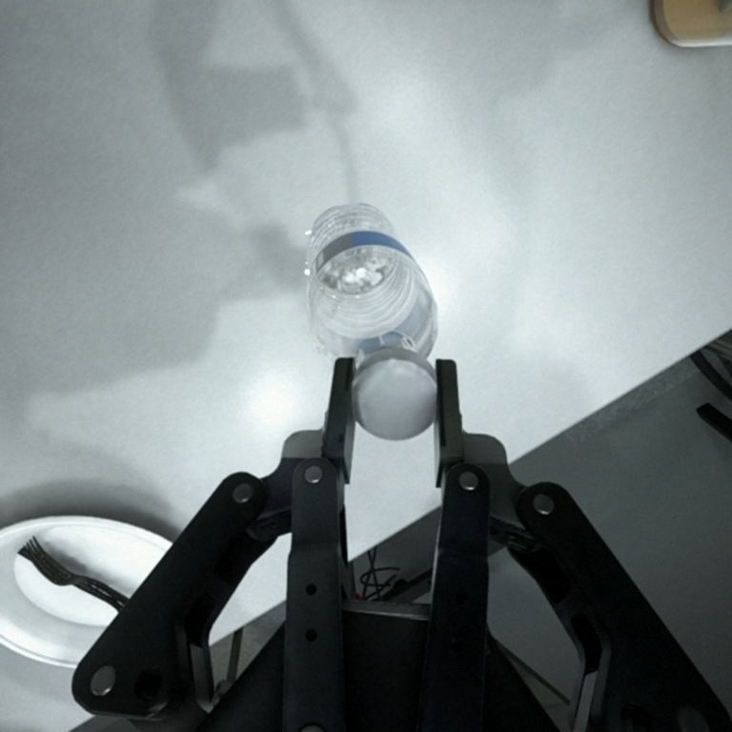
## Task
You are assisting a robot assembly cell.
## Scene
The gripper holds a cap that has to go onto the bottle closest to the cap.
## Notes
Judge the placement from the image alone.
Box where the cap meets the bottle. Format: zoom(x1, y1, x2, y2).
zoom(330, 320, 490, 480)
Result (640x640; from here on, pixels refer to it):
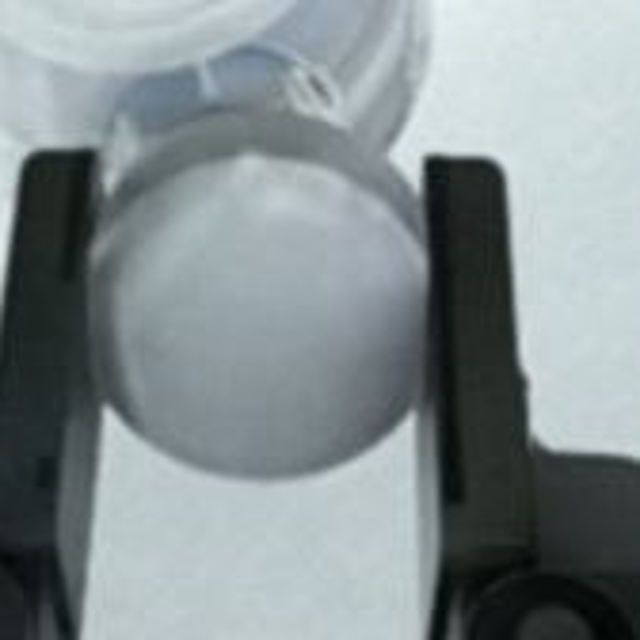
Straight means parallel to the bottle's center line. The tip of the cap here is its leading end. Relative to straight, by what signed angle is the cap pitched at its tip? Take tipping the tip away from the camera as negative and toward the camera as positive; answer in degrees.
-9°
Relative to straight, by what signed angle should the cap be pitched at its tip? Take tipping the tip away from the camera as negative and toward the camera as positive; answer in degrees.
+9°
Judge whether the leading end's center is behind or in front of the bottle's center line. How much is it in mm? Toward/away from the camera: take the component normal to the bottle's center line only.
In front, 2.5 mm
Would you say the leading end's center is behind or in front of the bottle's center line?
In front
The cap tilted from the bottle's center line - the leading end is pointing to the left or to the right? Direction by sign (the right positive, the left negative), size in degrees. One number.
9
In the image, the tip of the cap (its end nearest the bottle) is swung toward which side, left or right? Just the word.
right
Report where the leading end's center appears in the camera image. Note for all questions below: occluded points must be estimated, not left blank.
(262, 266)
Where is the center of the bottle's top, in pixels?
(236, 202)
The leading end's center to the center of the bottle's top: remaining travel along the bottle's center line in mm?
15.9 mm
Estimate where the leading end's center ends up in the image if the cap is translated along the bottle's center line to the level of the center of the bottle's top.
(235, 179)
